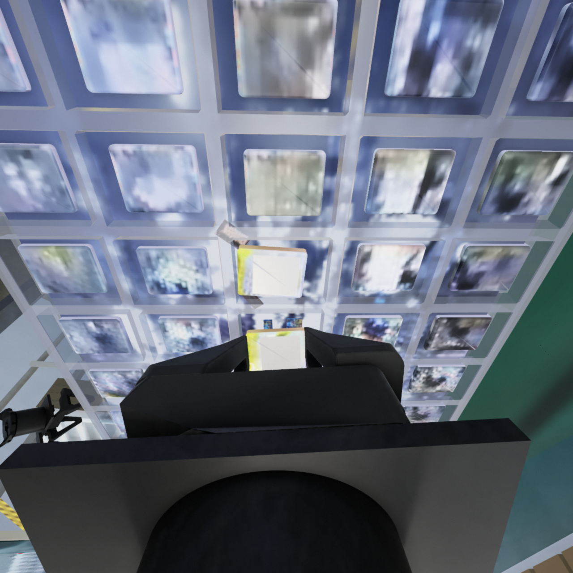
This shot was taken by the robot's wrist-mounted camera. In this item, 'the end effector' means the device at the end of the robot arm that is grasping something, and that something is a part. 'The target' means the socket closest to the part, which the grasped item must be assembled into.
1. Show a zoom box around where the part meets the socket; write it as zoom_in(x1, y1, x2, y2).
zoom_in(190, 270, 350, 430)
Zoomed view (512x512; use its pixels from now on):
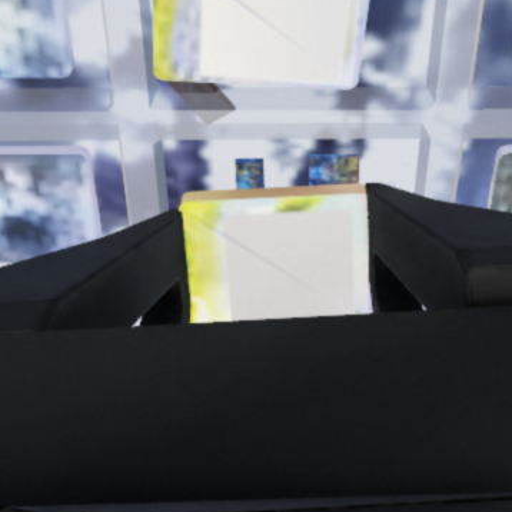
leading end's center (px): (278, 252)
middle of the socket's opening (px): (291, 218)
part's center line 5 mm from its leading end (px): (278, 267)
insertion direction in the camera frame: [-0.03, -0.56, 0.83]
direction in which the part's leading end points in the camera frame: [-0.03, -0.32, 0.95]
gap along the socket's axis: 4 mm
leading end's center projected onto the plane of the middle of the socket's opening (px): (278, 234)
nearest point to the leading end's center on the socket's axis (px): (292, 236)
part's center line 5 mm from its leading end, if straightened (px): (278, 274)
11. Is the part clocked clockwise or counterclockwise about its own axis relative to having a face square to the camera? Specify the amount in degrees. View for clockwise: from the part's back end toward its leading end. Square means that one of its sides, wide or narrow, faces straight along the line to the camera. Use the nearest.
3 deg counterclockwise
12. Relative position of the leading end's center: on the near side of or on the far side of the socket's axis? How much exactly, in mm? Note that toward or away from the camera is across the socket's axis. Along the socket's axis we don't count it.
4 mm to the far side
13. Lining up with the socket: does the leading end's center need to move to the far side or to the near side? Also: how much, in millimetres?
4 mm to the near side
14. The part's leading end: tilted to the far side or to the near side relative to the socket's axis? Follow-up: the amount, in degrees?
16 deg to the far side
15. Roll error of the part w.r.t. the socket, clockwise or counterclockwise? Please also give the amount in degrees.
3 deg counterclockwise
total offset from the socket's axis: 5 mm
